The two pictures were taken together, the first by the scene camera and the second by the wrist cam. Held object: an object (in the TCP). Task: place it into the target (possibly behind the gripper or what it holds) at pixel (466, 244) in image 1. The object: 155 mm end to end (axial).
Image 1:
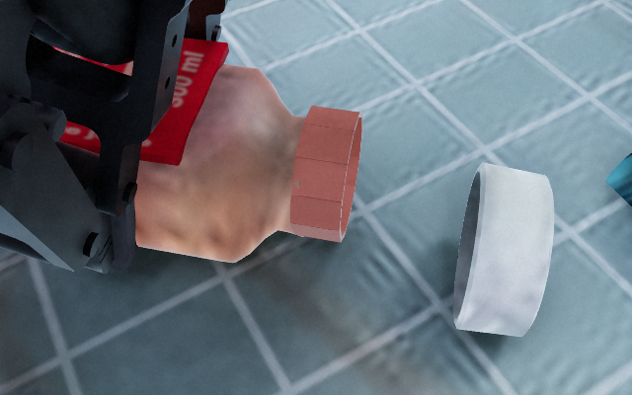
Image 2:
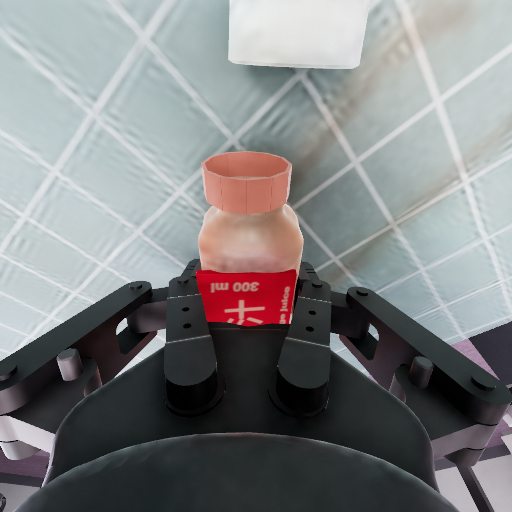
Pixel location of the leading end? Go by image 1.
(352,176)

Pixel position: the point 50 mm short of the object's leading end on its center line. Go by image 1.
(180,150)

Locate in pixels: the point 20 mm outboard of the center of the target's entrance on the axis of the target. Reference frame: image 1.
(387,232)

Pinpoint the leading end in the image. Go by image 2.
(246,163)

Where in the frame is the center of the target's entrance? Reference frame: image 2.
(292,64)

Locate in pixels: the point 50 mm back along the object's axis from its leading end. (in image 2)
(246,261)

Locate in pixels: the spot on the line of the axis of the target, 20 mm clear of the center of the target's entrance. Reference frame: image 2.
(286,130)

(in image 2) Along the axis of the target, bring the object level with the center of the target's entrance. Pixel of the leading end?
(247,63)

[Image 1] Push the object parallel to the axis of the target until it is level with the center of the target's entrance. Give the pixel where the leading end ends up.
(471,194)

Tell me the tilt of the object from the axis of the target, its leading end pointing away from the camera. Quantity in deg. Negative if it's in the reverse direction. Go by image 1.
1

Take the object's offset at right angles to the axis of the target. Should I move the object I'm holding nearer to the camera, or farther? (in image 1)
I should move it nearer.
